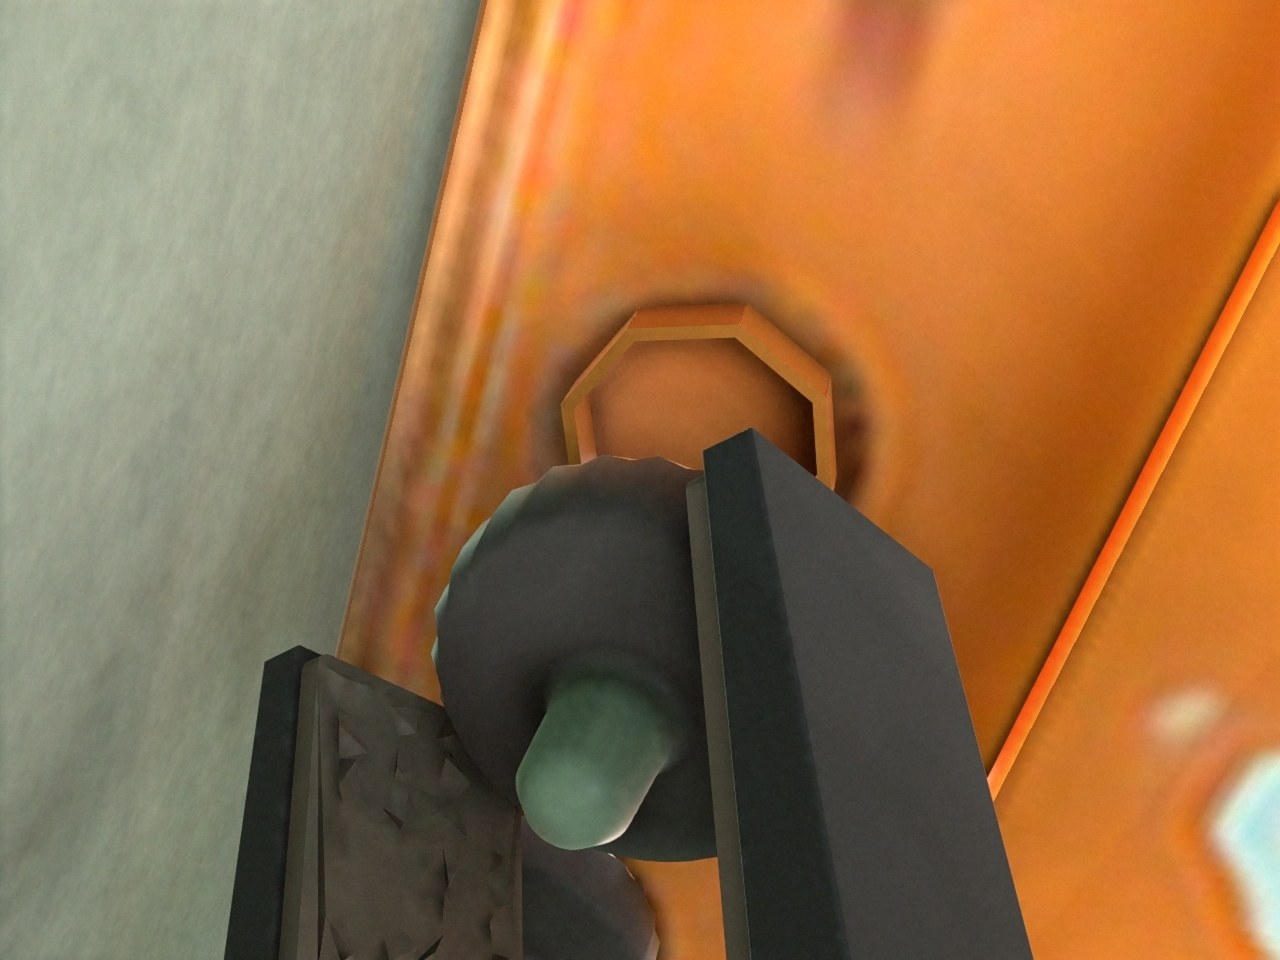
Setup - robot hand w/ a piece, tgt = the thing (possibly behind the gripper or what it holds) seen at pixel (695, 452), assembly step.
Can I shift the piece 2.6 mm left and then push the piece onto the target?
Not yet. Tilt the piece's back end 5.4 degrees right and 4.3 degrees closer to the camera, pivoting on its leading end. Then make that move, and slide it straight on.
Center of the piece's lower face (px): (658,635)
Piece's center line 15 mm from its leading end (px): (603,739)
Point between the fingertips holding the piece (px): (590,628)
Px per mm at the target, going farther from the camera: 8.4
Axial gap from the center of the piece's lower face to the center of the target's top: 35.2 mm
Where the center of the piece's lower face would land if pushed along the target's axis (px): (717,465)
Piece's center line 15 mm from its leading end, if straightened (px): (624,735)
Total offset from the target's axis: 2.7 mm
